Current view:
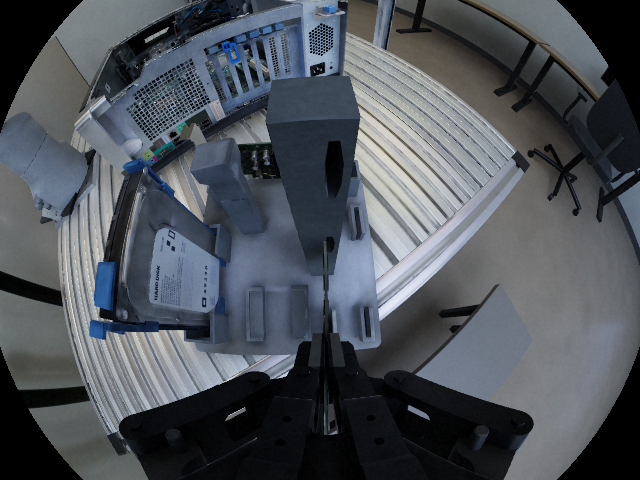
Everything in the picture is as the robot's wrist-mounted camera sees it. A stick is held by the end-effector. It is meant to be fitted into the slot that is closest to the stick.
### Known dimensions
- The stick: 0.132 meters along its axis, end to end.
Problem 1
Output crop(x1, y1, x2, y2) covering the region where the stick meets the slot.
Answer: crop(230, 230, 440, 440)
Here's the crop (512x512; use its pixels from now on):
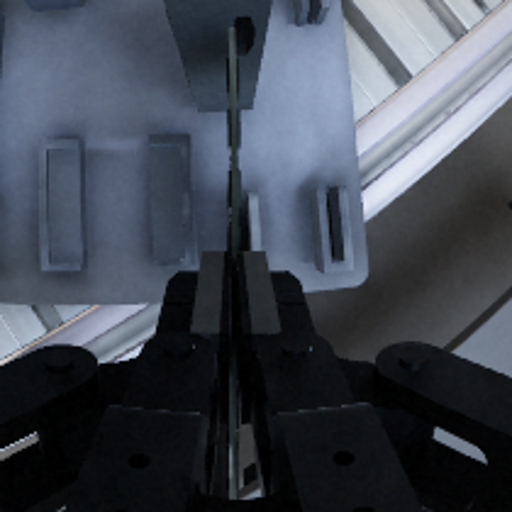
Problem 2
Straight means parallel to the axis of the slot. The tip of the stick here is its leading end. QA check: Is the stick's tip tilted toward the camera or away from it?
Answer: The tip is tilted 2° toward the camera.
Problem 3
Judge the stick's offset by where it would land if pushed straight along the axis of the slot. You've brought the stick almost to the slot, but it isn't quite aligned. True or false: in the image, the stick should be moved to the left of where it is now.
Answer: False
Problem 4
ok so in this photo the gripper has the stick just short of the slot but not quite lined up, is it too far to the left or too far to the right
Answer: too far to the left
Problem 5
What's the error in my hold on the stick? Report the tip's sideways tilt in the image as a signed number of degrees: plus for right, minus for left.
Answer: 3°
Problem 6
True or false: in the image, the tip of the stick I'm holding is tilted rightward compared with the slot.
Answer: True
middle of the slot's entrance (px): [243, 37]
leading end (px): [231, 43]
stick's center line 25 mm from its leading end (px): [232, 138]
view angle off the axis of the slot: 72°
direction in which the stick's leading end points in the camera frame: [0.00, -0.95, 0.30]
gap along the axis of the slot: 0.18 cm
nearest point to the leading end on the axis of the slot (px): [243, 44]
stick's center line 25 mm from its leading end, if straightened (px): [237, 137]
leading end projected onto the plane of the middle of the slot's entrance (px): [231, 37]
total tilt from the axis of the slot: 4°
